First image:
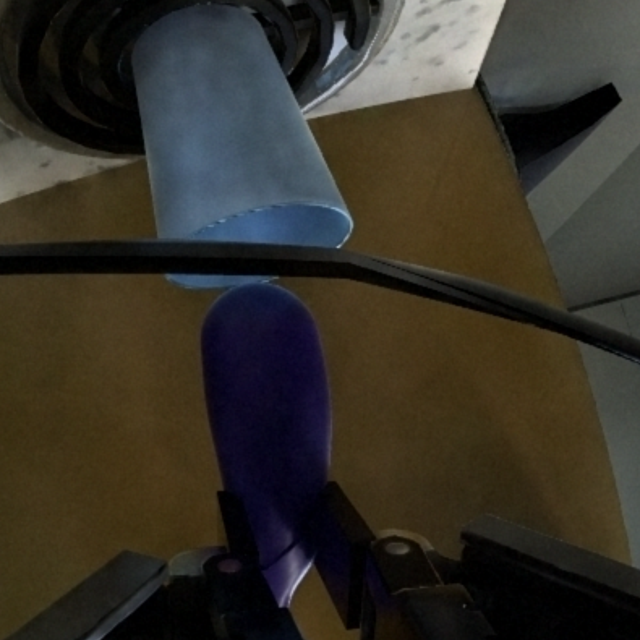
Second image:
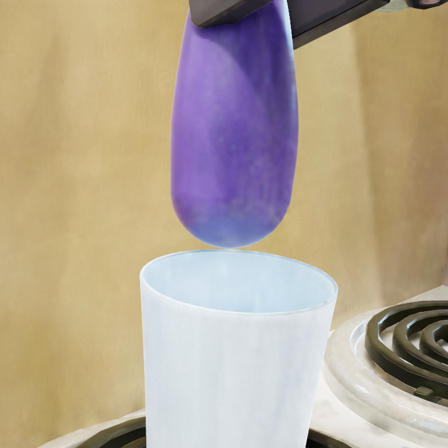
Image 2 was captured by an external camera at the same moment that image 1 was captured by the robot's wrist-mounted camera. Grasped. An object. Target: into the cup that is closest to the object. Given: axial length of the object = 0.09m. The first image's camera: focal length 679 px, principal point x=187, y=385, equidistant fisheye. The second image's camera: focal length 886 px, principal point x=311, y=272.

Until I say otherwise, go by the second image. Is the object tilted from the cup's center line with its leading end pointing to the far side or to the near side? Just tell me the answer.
near side
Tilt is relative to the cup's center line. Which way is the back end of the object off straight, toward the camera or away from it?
Away from the camera, by 11°.
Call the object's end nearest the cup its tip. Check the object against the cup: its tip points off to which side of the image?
Right
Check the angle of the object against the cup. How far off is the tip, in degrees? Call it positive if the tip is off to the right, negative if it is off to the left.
+3°
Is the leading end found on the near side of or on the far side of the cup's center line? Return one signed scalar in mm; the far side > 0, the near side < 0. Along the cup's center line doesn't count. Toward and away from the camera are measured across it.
8
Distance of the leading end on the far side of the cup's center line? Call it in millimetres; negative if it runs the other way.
8
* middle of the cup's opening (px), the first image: x=258, y=250
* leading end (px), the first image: x=250, y=283
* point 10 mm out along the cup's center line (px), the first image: x=269, y=288
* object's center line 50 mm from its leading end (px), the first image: x=275, y=478
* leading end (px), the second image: x=228, y=248
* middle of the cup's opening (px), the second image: x=240, y=278
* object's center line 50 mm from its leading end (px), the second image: x=234, y=45
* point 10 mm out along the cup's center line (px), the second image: x=243, y=239
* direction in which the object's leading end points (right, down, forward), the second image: [-0.04, 0.99, 0.11]
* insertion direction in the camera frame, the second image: [-0.11, 0.95, 0.30]
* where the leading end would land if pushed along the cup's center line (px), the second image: x=226, y=267
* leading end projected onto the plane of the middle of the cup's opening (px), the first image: x=245, y=265
